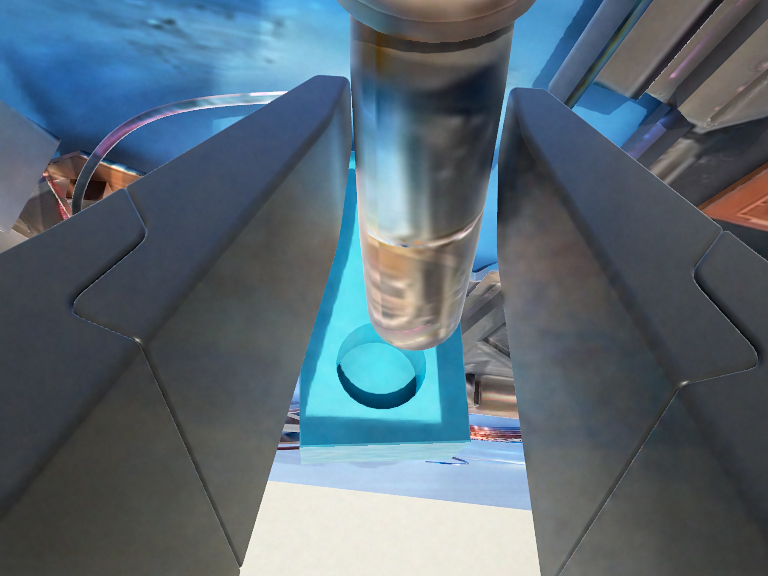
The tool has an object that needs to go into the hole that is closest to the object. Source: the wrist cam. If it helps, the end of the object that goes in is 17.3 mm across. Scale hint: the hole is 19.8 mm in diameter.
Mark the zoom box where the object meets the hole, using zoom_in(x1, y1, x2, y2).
zoom_in(220, 70, 610, 460)
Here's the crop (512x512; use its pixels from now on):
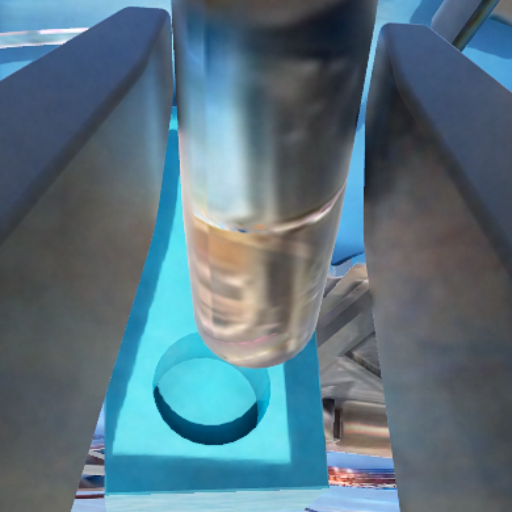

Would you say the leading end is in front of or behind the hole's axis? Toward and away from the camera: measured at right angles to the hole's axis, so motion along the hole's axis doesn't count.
behind

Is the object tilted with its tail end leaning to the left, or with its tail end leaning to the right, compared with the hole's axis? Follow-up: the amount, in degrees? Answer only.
7° left

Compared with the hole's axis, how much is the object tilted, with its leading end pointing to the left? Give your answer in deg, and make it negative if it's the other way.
-7

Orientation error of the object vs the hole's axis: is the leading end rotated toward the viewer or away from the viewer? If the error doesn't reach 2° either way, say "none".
none

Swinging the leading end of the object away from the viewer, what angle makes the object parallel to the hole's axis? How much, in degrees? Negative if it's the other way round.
1

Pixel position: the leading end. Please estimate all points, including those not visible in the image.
(255, 314)

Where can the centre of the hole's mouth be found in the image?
(212, 386)

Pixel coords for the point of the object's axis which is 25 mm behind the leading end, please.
(260, 230)

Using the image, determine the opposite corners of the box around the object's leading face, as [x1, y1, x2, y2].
[194, 259, 316, 372]

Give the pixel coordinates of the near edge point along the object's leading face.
(235, 369)

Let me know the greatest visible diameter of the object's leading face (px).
123

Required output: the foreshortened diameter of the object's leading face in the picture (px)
112

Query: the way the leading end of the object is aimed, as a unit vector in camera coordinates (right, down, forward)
[0.01, 0.42, 0.91]

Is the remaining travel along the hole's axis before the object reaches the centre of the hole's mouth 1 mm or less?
no

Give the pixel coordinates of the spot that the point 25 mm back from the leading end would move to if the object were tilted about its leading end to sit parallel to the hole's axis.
(283, 242)

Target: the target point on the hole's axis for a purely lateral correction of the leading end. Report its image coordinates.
(230, 330)

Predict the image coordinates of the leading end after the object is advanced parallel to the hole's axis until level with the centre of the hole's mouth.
(232, 373)
